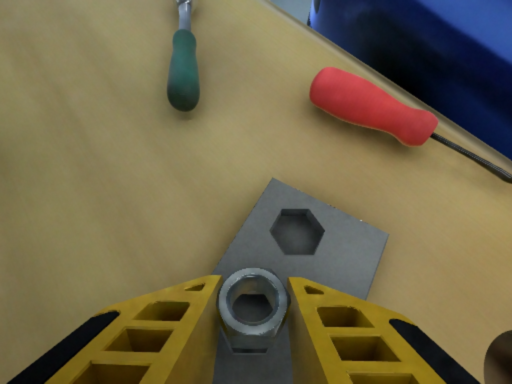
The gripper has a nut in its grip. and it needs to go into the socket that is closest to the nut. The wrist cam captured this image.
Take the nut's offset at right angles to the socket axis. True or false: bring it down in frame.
True
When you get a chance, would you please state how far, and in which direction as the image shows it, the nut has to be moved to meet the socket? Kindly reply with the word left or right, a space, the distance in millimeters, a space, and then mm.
left 1.7 mm
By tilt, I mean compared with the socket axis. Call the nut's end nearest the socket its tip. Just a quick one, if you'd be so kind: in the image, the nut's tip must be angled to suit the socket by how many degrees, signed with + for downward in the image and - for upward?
-20°
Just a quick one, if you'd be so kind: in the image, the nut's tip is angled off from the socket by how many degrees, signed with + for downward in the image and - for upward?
+20°
